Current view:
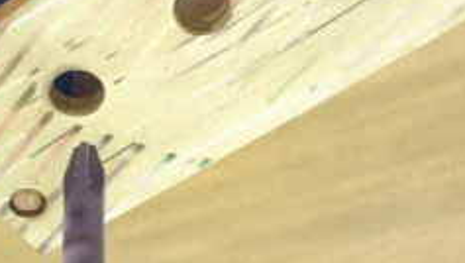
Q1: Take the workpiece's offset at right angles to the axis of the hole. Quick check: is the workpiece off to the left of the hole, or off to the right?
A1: It's off to the right.

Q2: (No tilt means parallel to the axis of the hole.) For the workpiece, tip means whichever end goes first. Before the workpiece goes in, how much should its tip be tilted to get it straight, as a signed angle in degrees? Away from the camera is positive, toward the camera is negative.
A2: +3°

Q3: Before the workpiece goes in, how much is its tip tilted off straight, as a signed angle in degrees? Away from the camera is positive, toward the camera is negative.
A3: -3°

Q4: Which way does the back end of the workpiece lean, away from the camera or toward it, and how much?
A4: Away from the camera, 3 degrees.
